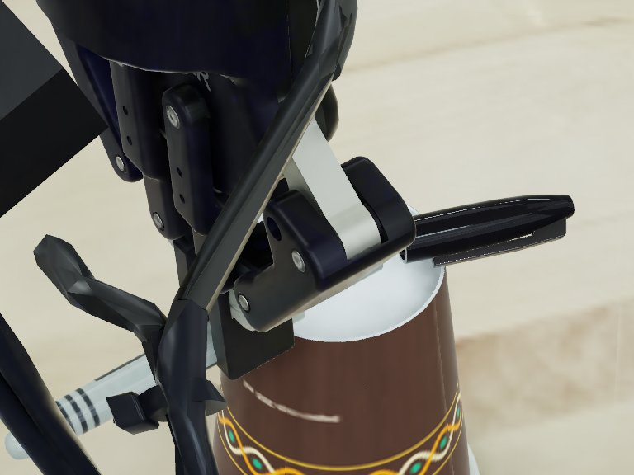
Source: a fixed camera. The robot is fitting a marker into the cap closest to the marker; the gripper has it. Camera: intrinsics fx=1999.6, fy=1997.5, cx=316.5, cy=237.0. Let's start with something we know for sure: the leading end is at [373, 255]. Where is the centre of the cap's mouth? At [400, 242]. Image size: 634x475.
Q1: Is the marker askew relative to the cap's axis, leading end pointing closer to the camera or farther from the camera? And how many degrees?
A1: 11° farther
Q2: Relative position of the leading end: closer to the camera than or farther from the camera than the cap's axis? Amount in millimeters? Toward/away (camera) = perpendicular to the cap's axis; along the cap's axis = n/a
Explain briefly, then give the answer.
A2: Leading end at [373, 255], cap at [400, 242]
Gap along the axis ≈ 9.7 mm
Pushed straight in, it lands at [407, 248]
Its miss has a component of 5.5 px closer to the camera
Scale that way ≈ 0.77 px/mm
Offset = 5.5 / 0.77 = 7.1 mm
So: 7.1 mm closer
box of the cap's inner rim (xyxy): [394, 223, 405, 259]
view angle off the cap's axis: 78°
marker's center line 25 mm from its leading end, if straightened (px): [286, 274]
